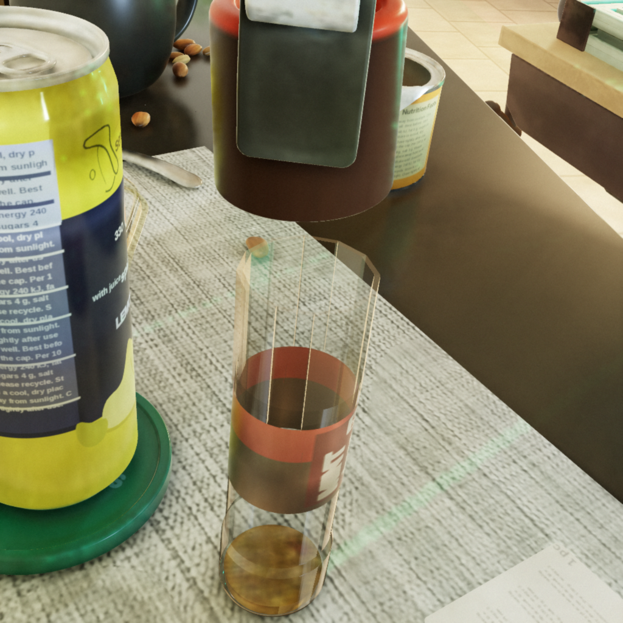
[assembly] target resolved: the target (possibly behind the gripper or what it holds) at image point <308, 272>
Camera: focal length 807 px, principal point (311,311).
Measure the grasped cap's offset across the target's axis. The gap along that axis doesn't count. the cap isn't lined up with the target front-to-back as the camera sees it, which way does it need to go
forward, toward the camera
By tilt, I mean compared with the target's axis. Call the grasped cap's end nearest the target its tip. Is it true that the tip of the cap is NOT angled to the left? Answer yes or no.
yes
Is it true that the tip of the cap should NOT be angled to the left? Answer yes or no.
no
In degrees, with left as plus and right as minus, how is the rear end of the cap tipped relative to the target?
+4°
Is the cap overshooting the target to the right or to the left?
left
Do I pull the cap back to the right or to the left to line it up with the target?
right
